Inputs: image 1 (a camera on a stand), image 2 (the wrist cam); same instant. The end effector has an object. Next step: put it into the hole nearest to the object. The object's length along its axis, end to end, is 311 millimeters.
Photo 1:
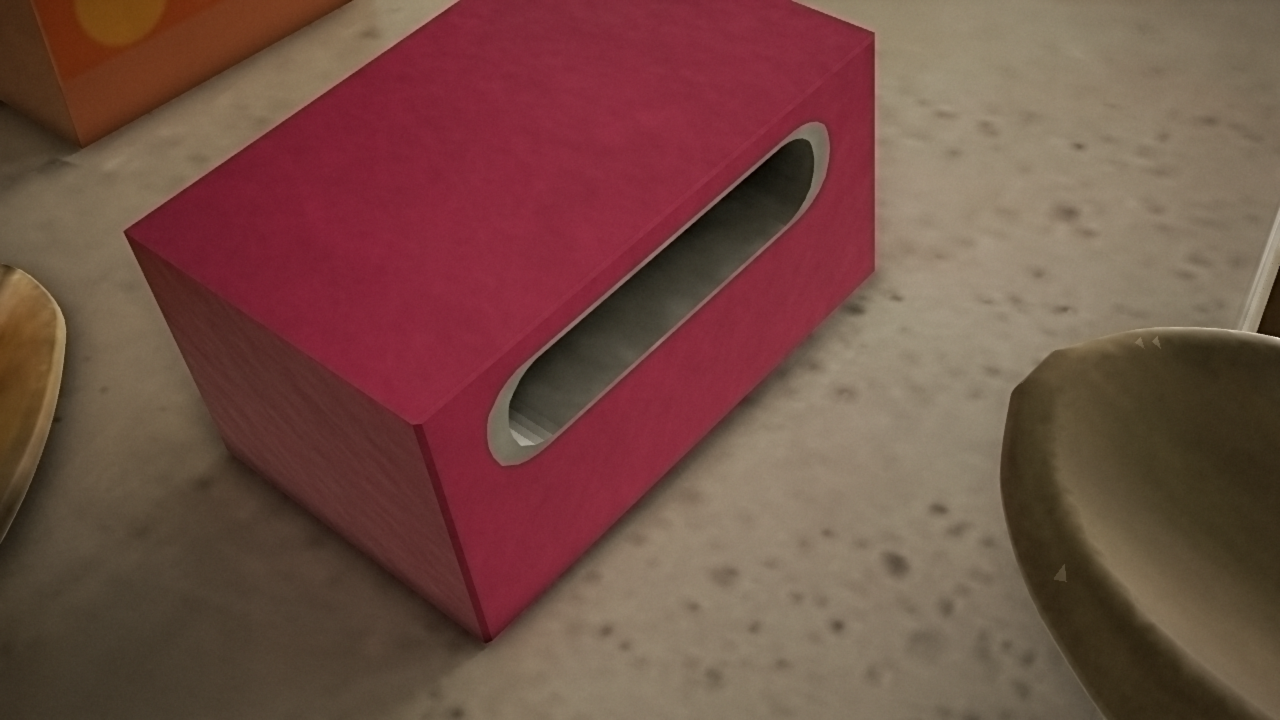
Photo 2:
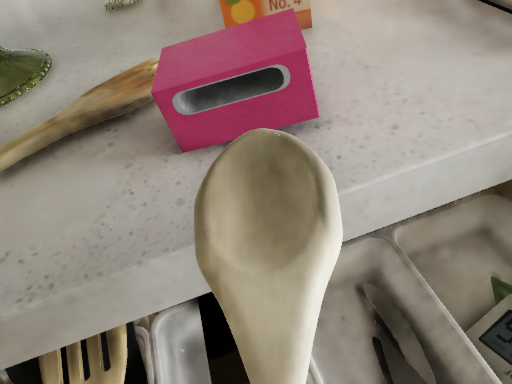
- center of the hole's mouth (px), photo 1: (672, 285)
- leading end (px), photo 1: (1027, 376)
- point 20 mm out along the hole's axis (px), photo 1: (807, 357)
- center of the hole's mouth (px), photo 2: (230, 90)
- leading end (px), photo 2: (256, 132)
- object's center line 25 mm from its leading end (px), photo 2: (261, 179)
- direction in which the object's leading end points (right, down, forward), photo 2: [-0.07, -0.82, 0.56]
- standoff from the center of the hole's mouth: 41 mm
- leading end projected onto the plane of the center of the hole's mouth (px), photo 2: (251, 84)
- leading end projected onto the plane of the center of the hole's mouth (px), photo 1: (731, 230)

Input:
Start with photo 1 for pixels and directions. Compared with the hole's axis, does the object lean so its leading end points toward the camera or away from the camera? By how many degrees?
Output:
toward, 8°

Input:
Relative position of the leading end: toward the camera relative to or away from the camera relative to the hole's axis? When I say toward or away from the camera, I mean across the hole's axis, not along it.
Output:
away

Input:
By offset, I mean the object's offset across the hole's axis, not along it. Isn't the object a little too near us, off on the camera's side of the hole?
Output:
No

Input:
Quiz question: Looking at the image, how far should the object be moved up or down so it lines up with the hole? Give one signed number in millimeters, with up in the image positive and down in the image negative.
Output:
-9 mm

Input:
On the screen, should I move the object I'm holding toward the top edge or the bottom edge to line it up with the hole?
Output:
bottom

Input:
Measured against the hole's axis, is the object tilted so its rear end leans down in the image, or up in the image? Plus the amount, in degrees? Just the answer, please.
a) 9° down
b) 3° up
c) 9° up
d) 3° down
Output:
a

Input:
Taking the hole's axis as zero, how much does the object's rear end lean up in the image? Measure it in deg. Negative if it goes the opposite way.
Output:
-9
